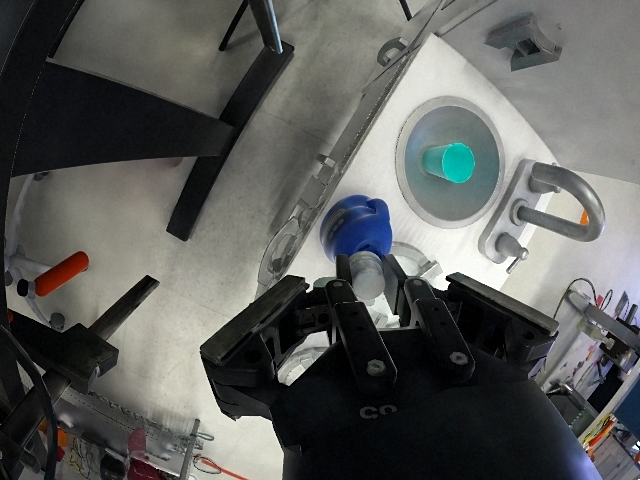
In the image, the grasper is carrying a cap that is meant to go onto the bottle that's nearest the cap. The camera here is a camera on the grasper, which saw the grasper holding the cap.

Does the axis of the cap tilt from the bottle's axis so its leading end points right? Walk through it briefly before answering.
Leading end at (363, 268)
20 mm back along its center line: (368, 283)
If it were straight, that would be at (371, 282)
The difference has a component of 3.0 px left
At about 1.69 px/mm, that's 3.0 / 1.69 = 1.8 mm
Its tail end leans asin(1.8 / 20) = 5° that way, so its leading end points right
Final answer: yes
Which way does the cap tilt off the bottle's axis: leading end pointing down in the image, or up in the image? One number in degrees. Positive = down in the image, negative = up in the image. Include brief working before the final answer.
Leading end at (363, 268)
20 mm back along its center line: (368, 283)
If it were straight, that would be at (371, 282)
The difference has a component of 0.8 px down in the image
At about 1.58 px/mm, that's 0.8 / 1.58 = 0.5 mm
Its tail end leans asin(0.5 / 20) = 1° that way, so its leading end points up in the image
Final answer: -1
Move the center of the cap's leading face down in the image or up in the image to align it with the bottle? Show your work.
Leading end at (363, 268), bottle at (370, 259)
Gap along the axis ≈ 31.3 mm
Pushed straight on, it lands at (353, 252)
Its miss has a component of 7.7 px up in the image
Scale that way ≈ 1.26 px/mm
Offset = 7.7 / 1.26 = 6.1 mm
Final answer: down
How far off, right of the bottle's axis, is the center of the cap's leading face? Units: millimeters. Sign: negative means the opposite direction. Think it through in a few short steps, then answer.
Leading end at (363, 268), bottle at (370, 259)
Gap along the axis ≈ 31.3 mm
Pushed straight on, it lands at (353, 252)
Its miss has a component of 18.1 px left
Scale that way ≈ 1.3 px/mm
Offset = 18.1 / 1.3 = 13.9 mm
Final answer: -13.9
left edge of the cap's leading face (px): (343, 268)
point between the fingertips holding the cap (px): (364, 268)
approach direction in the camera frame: [-0.09, -0.29, 0.95]
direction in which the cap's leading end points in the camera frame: [-0.01, -0.32, 0.95]
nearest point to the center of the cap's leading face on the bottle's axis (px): (383, 276)
